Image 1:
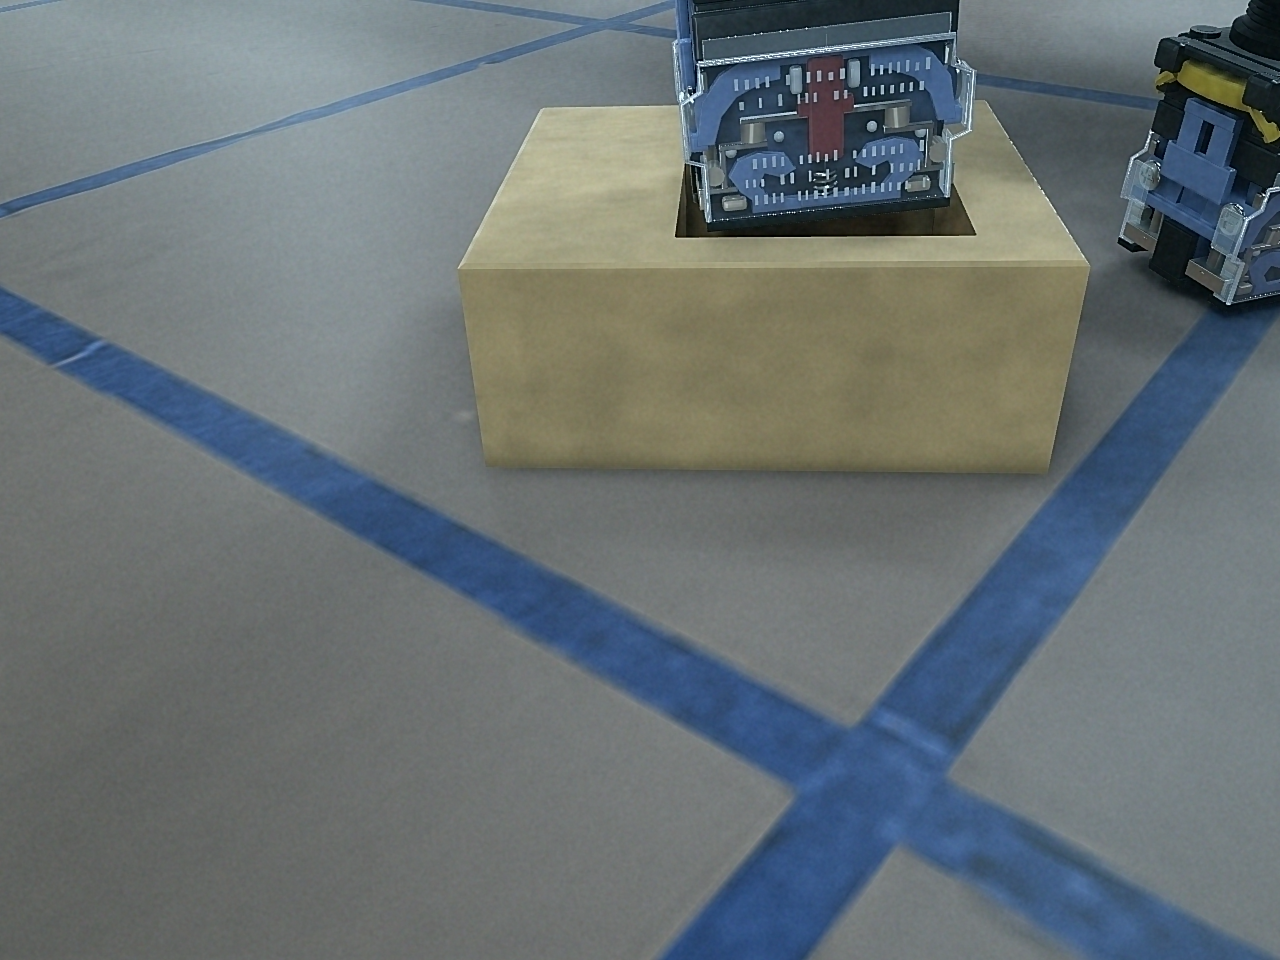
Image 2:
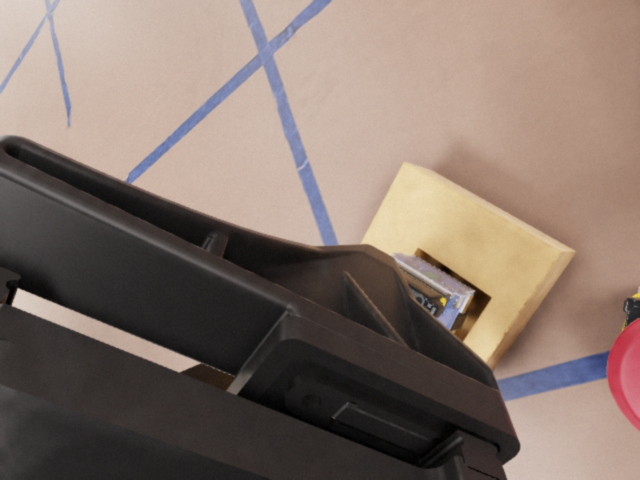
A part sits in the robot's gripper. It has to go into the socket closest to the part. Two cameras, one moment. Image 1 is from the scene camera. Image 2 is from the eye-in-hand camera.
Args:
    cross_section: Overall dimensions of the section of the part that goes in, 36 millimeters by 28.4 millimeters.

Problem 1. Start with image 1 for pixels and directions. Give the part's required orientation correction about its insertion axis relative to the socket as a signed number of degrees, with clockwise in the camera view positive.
5°
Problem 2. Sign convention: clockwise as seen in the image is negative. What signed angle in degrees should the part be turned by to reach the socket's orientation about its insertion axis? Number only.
-5
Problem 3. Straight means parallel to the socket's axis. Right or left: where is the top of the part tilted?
left
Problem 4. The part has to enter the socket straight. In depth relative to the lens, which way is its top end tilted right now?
Toward the lens
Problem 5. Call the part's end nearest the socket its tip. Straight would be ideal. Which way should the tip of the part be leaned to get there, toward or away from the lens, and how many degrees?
Toward the lens, 2°
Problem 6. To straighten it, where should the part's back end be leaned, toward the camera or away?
It should be leaned away from the camera.
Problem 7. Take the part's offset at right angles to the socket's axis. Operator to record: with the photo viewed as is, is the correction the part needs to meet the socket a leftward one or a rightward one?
Rightward
